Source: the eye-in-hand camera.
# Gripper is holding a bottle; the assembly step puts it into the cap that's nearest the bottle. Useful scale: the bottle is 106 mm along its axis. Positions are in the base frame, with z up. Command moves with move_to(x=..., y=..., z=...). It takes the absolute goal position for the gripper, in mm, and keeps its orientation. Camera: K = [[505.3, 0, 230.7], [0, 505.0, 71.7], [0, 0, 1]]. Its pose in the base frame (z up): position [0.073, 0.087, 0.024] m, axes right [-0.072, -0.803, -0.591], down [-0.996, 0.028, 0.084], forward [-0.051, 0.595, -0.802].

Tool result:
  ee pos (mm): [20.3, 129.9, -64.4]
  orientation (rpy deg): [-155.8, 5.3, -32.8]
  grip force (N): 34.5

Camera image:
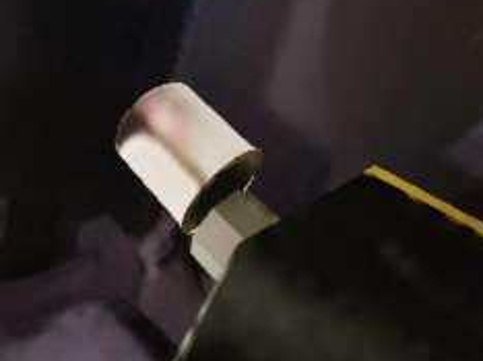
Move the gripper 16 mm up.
move_to(x=20.3, y=129.9, z=-48.4)
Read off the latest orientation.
[-155.8, 5.3, -32.8]
